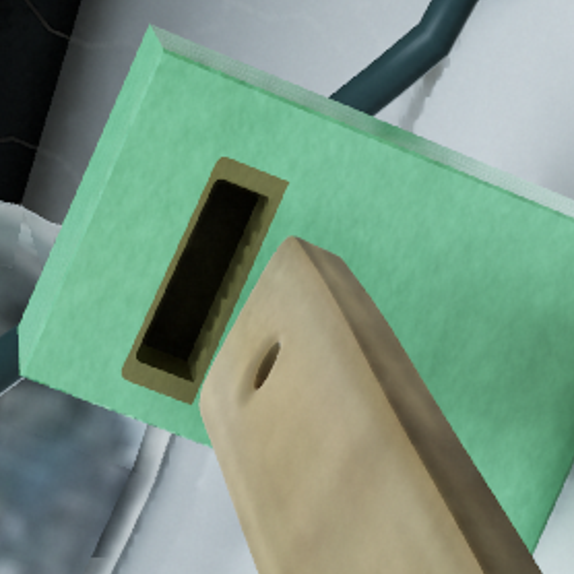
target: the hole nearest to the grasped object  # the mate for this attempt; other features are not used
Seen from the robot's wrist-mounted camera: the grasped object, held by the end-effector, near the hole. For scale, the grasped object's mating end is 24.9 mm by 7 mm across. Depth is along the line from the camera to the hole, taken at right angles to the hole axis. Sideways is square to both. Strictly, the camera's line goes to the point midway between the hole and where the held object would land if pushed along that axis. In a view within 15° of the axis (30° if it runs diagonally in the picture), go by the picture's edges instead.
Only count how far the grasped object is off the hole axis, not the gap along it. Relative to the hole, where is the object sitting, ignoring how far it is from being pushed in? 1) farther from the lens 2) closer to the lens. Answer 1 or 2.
1

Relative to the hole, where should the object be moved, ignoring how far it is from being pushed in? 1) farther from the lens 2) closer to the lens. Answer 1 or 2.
2

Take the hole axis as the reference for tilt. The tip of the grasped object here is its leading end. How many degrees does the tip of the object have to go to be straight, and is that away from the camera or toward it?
2.0°, away from the camera

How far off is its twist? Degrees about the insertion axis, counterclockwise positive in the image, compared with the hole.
-4.0

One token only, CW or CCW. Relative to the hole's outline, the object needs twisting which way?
CCW

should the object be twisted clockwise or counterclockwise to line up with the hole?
counterclockwise

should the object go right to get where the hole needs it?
no
